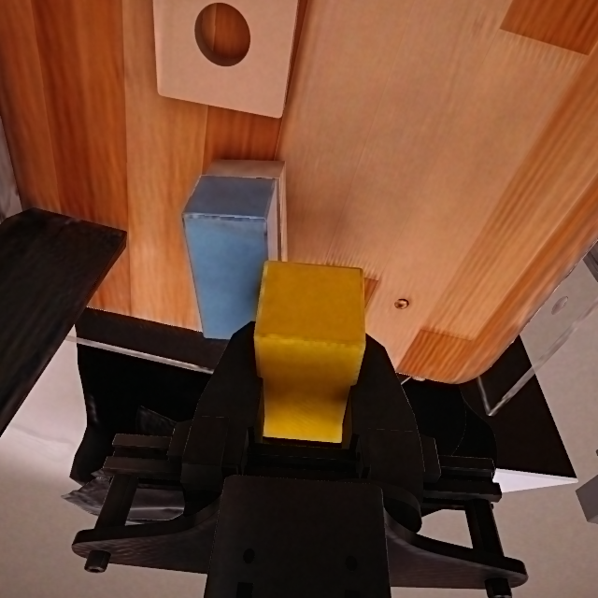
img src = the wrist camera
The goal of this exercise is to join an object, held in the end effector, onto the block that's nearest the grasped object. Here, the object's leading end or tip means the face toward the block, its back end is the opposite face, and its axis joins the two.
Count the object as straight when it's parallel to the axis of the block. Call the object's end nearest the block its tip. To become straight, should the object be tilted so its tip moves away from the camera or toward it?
It should be tilted so its tip moves away from the camera.
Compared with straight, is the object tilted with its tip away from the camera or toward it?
It's tilted with its tip toward the camera.
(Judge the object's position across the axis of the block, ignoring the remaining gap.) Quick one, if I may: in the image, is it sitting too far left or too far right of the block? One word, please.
right
